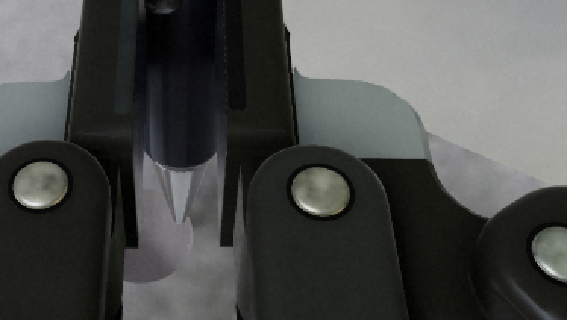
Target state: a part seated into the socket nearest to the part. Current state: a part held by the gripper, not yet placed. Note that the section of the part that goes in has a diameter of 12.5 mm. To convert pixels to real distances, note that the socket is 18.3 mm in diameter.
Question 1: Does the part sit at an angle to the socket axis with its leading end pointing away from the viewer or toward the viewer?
toward

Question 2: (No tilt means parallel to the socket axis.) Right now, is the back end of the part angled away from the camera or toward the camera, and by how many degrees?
Away from the camera, 7.6 degrees

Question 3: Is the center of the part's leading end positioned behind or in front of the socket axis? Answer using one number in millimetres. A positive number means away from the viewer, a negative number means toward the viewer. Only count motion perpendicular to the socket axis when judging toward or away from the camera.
0

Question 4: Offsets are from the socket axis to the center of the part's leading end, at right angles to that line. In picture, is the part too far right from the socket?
Yes

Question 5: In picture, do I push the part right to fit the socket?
No
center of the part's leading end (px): (179, 220)
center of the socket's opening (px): (139, 233)
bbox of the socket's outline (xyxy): [87, 188, 192, 282]
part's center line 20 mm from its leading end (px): (180, 140)
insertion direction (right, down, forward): [0.06, 0.63, 0.77]
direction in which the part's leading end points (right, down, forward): [0.06, 0.73, 0.69]
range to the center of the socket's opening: 15.4 cm
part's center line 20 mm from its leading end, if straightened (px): (180, 154)
